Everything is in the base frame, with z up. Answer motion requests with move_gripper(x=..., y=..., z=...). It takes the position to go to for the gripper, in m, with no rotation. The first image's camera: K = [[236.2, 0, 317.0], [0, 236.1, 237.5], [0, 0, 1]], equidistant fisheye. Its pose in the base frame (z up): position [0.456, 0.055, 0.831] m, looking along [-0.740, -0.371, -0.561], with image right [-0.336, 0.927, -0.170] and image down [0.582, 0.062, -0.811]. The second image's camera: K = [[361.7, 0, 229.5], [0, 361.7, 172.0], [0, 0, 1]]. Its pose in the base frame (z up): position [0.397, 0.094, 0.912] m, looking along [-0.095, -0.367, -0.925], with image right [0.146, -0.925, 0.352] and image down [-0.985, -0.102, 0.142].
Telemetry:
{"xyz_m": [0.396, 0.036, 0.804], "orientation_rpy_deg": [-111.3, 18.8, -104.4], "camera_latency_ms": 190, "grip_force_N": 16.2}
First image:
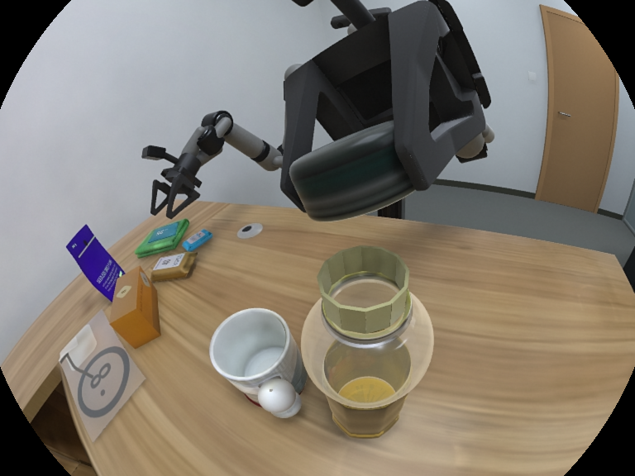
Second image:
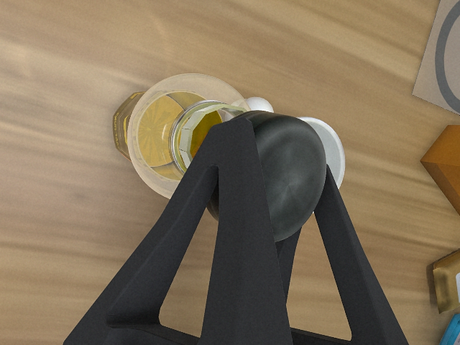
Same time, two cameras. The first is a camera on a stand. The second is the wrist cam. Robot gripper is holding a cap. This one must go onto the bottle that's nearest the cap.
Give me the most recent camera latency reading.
190 ms
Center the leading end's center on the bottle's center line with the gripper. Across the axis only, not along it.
move_gripper(x=0.402, y=0.034, z=0.804)
